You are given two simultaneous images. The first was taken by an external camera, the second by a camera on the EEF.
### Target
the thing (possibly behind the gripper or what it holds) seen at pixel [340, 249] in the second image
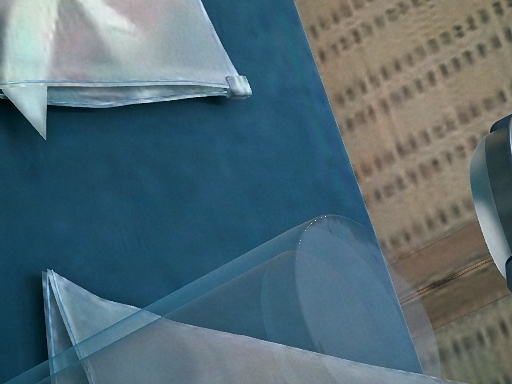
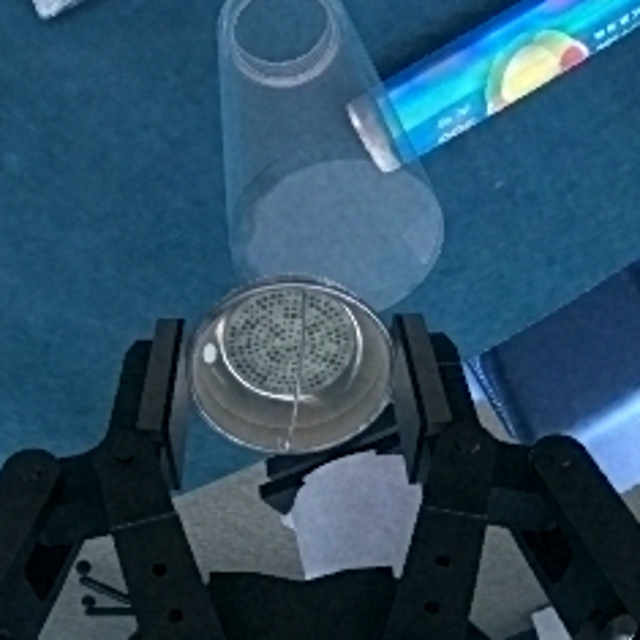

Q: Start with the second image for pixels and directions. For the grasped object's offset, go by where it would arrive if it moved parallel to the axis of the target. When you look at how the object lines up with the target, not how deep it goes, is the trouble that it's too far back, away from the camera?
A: No
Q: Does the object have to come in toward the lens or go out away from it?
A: out
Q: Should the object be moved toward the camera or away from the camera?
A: away from the camera
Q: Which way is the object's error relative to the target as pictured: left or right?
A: Left
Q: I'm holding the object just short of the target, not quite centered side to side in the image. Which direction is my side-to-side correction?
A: Rightward.
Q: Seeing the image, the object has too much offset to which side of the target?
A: The left
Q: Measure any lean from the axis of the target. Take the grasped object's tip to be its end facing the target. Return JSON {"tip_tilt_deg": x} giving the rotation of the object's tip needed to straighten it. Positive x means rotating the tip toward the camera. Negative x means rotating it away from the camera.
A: {"tip_tilt_deg": 17}
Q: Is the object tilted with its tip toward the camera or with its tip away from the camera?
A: It's tilted 17° with its tip away from the camera.
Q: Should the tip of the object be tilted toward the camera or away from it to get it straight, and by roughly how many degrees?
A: Toward the camera, 17°
